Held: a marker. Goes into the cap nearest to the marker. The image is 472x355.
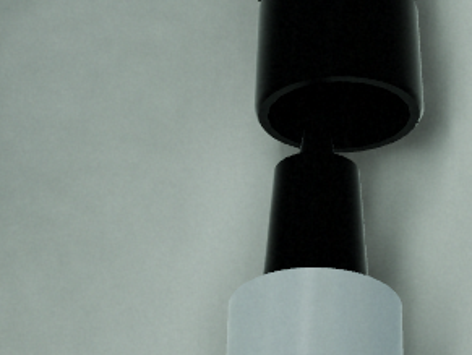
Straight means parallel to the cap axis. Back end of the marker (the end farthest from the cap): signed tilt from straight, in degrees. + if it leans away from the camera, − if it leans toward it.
-4°
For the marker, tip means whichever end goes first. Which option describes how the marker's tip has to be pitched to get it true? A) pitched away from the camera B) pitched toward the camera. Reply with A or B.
B
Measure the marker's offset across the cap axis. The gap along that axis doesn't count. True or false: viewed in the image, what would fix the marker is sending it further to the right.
True
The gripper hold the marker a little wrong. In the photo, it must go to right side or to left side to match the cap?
Right side
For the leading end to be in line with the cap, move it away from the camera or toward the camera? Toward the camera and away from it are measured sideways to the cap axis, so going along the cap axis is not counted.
away
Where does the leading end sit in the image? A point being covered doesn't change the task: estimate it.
(317, 118)
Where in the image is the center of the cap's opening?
(338, 115)
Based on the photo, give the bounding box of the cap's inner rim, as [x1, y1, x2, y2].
[268, 81, 409, 148]
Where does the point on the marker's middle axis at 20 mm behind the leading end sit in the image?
(315, 307)
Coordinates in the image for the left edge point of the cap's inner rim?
(267, 117)
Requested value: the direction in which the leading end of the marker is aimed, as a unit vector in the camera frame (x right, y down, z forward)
[0.02, -0.89, 0.46]
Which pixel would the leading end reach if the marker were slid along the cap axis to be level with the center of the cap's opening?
(317, 104)
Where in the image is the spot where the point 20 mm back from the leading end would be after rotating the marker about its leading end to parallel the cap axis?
(319, 313)
